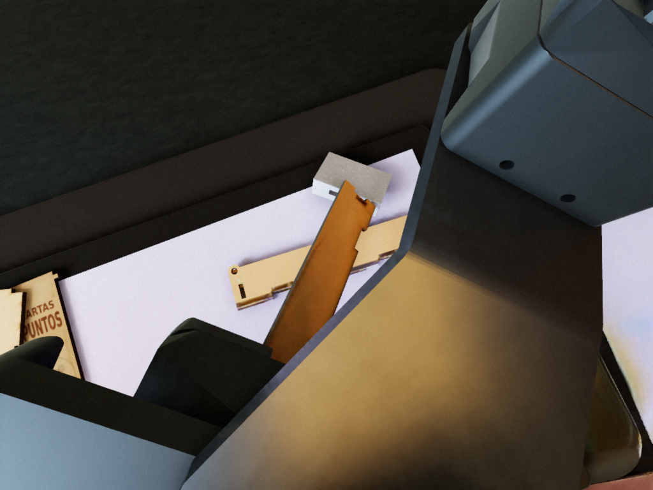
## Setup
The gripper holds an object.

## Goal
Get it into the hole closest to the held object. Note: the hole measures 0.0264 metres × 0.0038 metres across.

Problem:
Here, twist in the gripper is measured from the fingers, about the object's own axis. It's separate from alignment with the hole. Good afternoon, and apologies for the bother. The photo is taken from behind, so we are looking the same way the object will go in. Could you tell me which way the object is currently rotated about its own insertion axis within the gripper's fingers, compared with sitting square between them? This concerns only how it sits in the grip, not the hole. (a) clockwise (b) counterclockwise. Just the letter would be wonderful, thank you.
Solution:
a
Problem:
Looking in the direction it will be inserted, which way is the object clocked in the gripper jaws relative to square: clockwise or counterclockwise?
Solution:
Clockwise
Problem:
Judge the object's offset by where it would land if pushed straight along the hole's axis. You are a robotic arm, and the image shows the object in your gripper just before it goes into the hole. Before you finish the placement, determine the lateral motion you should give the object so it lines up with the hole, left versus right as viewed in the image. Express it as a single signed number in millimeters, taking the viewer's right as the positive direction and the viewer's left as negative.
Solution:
-5.5 mm
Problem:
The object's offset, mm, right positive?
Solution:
5.5 mm
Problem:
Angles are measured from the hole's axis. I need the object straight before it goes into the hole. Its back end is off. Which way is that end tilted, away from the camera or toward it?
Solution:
Away from the camera.
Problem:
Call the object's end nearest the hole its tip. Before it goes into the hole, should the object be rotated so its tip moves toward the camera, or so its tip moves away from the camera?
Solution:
It should be rotated so its tip moves away from the camera.
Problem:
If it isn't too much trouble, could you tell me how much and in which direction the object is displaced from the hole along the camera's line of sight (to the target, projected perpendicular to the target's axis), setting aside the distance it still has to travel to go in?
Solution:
10.8 mm toward the camera
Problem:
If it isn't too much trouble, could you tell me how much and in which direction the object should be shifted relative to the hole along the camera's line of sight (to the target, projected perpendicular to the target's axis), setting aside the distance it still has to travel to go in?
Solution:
10.8 mm away from the camera
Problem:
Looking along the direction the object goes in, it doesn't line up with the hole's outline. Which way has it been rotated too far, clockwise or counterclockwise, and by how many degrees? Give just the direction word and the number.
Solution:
clockwise 29.4
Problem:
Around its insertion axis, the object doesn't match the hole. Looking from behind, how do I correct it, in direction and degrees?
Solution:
Counter-clockwise by 29.4°
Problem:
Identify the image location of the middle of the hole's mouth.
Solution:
(348, 198)
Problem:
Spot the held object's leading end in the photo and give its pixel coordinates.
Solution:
(359, 194)
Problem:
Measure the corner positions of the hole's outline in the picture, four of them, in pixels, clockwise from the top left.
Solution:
(329, 189), (368, 204), (366, 208), (328, 193)
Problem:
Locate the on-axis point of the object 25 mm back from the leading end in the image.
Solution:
(346, 224)
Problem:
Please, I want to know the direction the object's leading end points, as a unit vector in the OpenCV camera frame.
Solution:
[0.35, -0.76, 0.54]
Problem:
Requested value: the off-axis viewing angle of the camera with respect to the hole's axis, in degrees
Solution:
46.3
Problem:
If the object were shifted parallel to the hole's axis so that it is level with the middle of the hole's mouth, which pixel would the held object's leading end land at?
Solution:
(361, 191)
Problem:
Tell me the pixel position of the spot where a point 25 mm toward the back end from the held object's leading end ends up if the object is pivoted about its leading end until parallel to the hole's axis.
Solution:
(347, 223)
